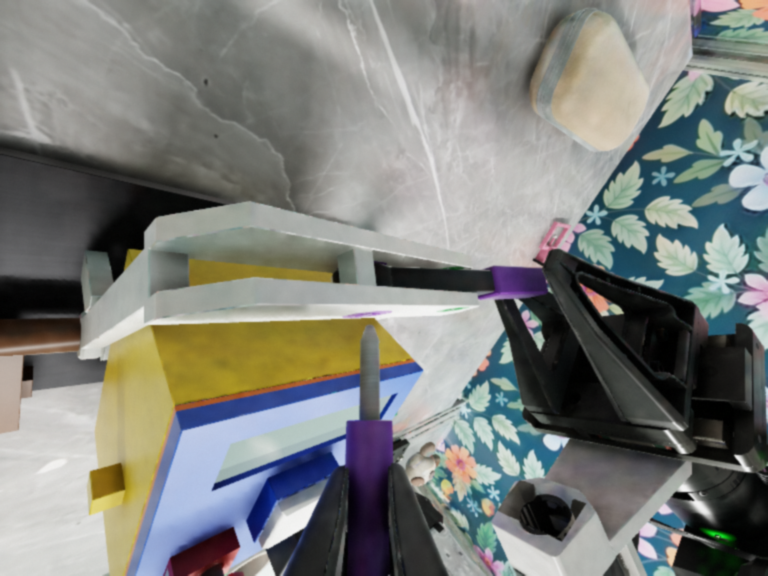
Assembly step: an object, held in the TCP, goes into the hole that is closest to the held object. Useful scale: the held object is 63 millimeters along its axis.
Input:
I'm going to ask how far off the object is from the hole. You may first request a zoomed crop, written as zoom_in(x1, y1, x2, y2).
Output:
zoom_in(270, 270, 400, 400)
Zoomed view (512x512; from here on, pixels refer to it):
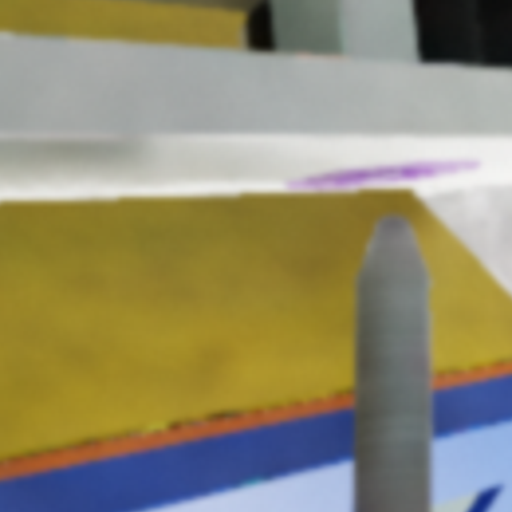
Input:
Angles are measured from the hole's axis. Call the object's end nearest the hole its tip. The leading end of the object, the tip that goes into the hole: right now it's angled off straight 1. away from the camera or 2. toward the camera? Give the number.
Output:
1
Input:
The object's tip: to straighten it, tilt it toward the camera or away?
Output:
Toward, by 11°.
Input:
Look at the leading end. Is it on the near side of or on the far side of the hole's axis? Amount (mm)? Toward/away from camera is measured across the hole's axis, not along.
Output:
Hard to tell from this view: probably between 10.0 mm to the near side and 5.0 mm to the far side. I'd look again from closer, or from another side.
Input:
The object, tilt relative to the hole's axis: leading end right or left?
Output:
right
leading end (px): (393, 217)
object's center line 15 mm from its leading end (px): (392, 407)
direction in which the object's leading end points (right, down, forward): [-0.01, -0.93, 0.36]
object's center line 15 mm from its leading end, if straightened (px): (415, 406)
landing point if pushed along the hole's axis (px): (387, 168)
